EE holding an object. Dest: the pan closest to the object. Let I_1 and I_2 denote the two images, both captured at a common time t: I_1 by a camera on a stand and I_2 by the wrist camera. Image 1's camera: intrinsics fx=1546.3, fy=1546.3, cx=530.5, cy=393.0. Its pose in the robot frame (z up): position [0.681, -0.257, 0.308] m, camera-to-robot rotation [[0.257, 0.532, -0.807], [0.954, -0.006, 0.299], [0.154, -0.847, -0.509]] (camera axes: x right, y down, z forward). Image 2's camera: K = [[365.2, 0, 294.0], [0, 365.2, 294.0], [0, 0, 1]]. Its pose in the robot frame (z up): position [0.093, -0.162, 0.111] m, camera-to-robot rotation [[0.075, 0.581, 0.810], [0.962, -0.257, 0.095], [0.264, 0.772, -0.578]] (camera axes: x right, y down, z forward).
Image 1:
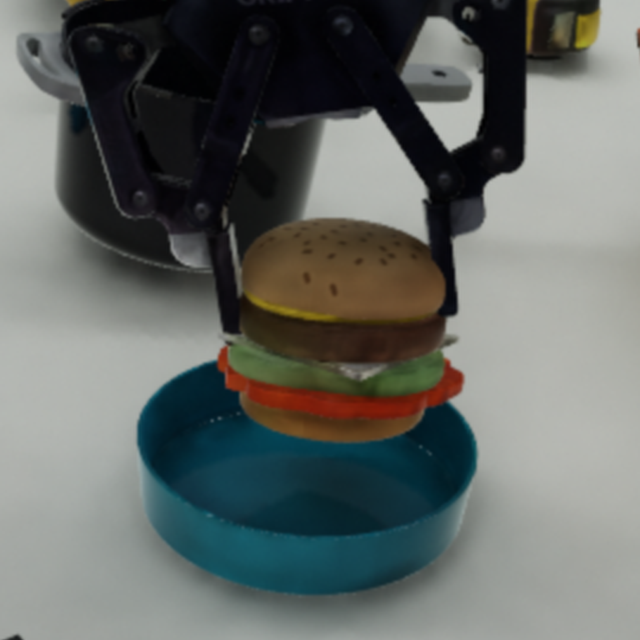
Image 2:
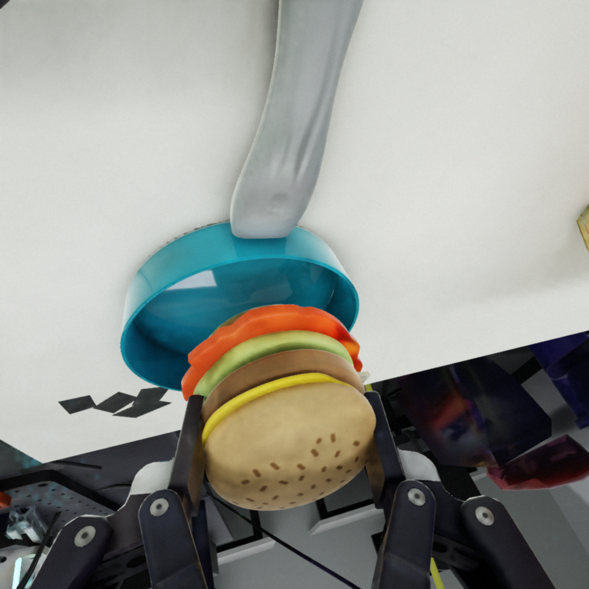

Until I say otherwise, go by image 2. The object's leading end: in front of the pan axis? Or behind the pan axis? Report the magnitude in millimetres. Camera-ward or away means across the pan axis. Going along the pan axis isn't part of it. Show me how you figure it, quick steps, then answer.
Image 2: leading end at [265, 349], pan at [249, 338]
Image 1: leading end at [331, 413], pan at [310, 436]
Let g be the gap along the axis, d the offset away from image 2's camera, and s the offset to the right in image 2
s ≈ 6.3 mm
In image 2 it looks 6.8 mm out along the axis: 0.86 g + 0.51 d - 0.01 s = 6.8
In image 1 it looks 8.6 mm out along the axis: 0.84 g - 0.54 d + 0.08 s = 8.6
Solving: g = 8.8 mm, d = -1.3 mm
=> 1.3 mm in front

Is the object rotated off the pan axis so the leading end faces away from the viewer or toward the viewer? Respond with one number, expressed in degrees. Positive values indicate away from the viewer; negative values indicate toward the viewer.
+12

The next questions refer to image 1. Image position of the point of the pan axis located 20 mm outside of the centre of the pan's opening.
[315, 386]

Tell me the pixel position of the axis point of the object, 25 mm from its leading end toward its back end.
[336, 342]

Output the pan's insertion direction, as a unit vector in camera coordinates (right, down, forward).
[-0.15, 0.85, 0.51]

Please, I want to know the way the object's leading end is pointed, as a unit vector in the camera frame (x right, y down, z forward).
[-0.12, 0.94, 0.32]

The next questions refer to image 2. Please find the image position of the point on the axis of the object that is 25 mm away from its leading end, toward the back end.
[277, 393]

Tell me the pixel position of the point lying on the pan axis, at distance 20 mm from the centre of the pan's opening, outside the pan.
[257, 375]

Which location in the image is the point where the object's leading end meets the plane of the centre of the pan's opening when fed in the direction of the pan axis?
[261, 334]

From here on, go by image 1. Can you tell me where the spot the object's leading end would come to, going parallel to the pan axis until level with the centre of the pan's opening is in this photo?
[328, 434]

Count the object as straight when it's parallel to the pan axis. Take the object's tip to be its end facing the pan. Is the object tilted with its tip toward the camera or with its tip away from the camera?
It's tilted 12° with its tip toward the camera.

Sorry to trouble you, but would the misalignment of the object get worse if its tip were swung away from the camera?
No
